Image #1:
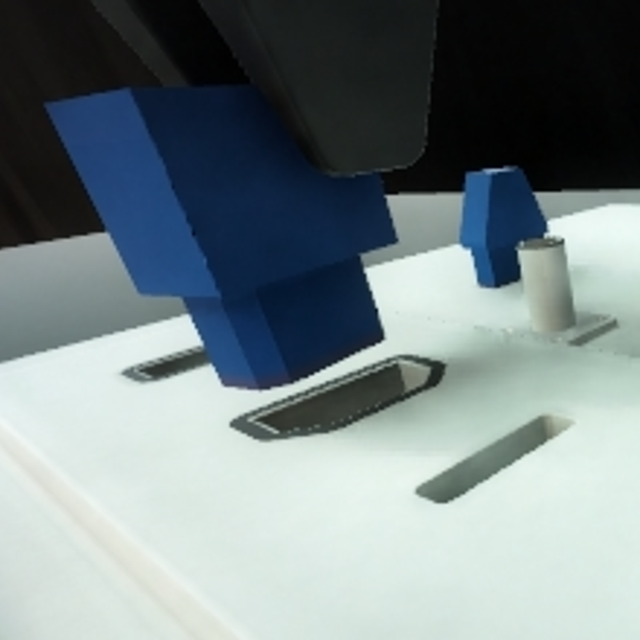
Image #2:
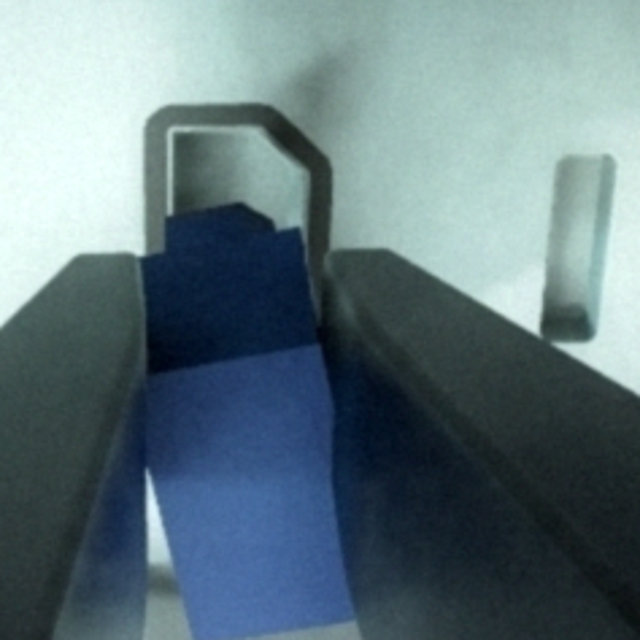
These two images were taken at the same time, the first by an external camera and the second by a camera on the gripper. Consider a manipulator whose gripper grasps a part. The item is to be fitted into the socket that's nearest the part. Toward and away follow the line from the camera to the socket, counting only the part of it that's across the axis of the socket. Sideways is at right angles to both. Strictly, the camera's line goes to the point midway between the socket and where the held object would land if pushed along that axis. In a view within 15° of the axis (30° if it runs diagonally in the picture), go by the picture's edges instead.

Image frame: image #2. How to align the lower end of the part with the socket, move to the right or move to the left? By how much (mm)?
Right, 0.5 mm
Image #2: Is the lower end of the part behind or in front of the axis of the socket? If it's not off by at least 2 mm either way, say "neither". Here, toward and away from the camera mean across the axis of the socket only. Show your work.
Image #2: leading end at (237, 301), socket at (236, 239)
Image #1: leading end at (316, 358), socket at (354, 394)
Let g be the gap along the axis, d the offset away from image #2's camera, and s the offset to the right in image #2
s ≈ -0.5 mm
In image #2 it looks 4.7 mm out along the axis: 0.44 g + 0.9 d = 4.7
In image #1 it looks 4.8 mm out along the axis: 0.94 g - 0.17 d - 0.29 s = 4.8
Solving: g = 5.4 mm, d = 2.6 mm
Final answer: Behind
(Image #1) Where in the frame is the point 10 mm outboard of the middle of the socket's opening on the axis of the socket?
(326, 312)
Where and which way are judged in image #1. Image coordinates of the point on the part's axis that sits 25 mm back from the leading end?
(220, 106)
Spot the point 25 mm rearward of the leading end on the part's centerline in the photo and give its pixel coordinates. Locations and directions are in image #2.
(253, 491)
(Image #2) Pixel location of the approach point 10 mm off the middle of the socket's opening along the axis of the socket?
(243, 298)
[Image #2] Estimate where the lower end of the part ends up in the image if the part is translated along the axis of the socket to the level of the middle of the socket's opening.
(234, 269)
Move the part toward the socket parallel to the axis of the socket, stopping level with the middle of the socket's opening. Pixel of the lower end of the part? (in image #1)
(332, 402)
